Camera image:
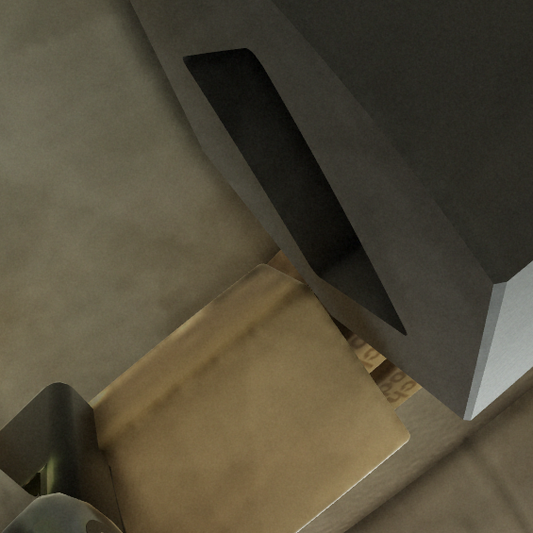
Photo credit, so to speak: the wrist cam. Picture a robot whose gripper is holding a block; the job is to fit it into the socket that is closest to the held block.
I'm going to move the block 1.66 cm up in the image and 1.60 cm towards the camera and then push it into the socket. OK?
Not yet. Turn the block 8.0° clockwise, as seen from its tail end. Then make that move, and slide it straight in.

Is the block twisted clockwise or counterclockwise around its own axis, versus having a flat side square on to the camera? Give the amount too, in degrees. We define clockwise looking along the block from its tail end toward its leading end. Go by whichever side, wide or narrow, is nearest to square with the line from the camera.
29.9° clockwise

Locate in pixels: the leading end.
[338, 348]

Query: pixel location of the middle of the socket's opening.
[291, 188]

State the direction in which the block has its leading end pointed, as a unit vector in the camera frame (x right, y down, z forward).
[0.76, -0.65, 0.06]

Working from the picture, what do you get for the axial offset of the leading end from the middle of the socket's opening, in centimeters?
0.34

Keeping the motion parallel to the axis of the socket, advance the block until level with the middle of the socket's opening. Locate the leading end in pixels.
[359, 330]

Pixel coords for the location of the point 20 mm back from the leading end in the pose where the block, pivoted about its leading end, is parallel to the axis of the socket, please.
[208, 451]
